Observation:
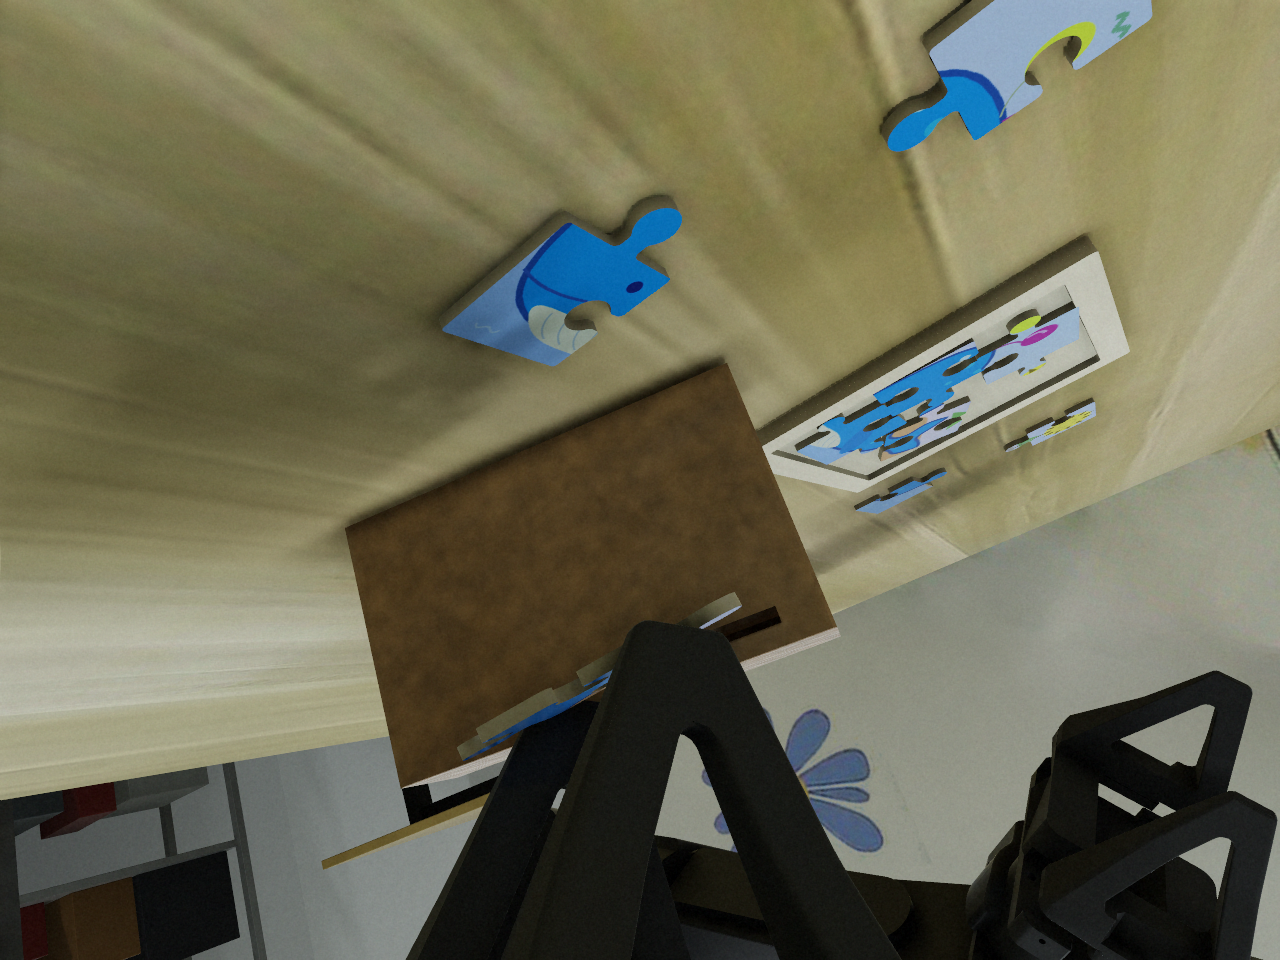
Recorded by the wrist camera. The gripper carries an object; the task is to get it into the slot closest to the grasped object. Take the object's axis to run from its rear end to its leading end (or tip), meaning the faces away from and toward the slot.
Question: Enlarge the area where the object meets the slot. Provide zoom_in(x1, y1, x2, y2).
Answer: zoom_in(430, 440, 890, 900)
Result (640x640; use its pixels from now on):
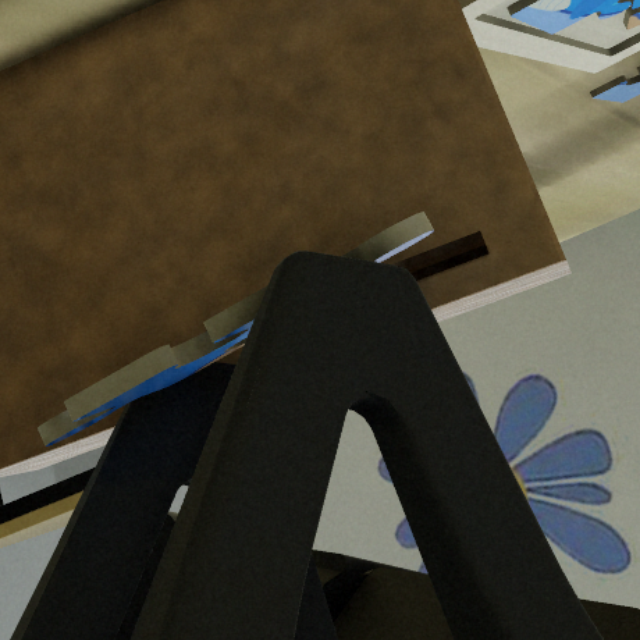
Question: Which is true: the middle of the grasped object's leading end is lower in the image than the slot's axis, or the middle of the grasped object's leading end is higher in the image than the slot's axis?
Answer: lower
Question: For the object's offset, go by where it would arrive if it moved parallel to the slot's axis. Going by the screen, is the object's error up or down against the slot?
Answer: The error is down on the screen.
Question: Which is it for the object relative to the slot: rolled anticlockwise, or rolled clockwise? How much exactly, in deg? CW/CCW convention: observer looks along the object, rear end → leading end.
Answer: 8° anticlockwise
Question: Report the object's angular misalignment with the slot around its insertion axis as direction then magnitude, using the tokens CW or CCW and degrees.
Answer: CCW 8
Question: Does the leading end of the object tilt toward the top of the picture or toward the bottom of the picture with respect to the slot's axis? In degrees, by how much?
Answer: 6° up
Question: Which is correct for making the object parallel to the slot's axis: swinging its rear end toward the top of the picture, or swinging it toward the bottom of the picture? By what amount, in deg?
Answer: 6° up
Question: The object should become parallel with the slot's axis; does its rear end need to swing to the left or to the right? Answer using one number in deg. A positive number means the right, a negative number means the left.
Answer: 0
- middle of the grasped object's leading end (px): (268, 321)
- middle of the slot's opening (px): (320, 304)
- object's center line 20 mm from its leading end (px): (217, 336)
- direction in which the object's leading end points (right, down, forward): [0.27, 0.14, 0.95]
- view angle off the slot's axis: 14°
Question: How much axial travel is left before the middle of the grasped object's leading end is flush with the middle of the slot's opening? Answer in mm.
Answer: Unclear when looking along the axis: roughly 18 to 37 mm. A side view would help.
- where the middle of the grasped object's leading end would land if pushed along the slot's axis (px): (323, 327)
